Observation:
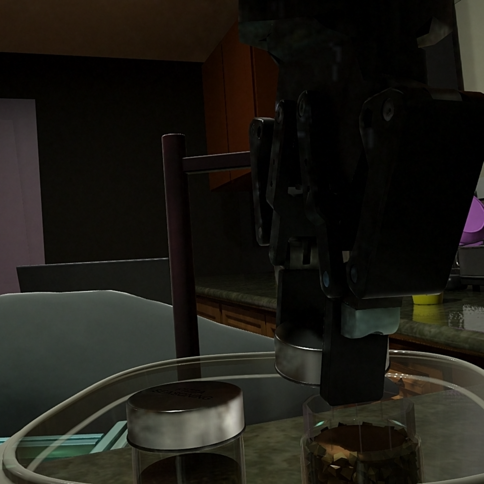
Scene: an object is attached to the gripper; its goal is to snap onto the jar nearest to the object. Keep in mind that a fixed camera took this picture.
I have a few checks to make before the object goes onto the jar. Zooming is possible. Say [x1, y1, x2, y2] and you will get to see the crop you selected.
[220, 244, 460, 484]
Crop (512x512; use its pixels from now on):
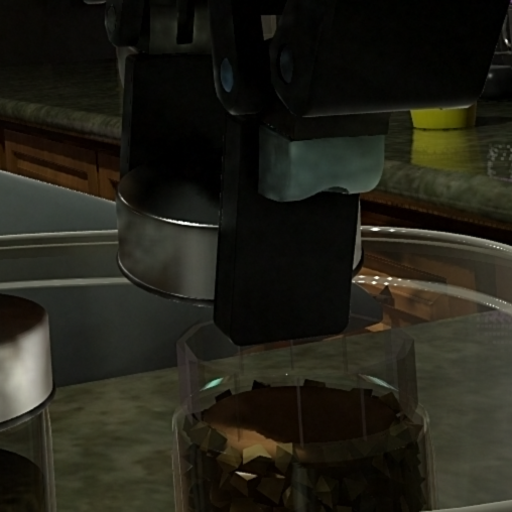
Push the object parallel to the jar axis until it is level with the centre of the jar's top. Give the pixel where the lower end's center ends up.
(241, 304)
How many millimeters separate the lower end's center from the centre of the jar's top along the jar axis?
9 mm
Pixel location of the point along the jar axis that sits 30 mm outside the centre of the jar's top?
(279, 154)
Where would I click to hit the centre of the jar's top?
(292, 339)
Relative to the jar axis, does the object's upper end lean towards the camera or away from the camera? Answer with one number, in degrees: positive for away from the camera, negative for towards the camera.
-11
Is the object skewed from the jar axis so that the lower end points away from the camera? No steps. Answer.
yes
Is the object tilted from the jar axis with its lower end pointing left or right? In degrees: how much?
1° left
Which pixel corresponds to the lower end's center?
(238, 257)
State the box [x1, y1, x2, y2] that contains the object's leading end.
[116, 211, 365, 312]
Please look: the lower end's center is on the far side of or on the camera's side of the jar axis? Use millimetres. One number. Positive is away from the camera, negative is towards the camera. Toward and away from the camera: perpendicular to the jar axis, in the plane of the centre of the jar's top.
+23
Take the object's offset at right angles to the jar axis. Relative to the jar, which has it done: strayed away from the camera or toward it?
away
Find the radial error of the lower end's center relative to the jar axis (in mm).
24
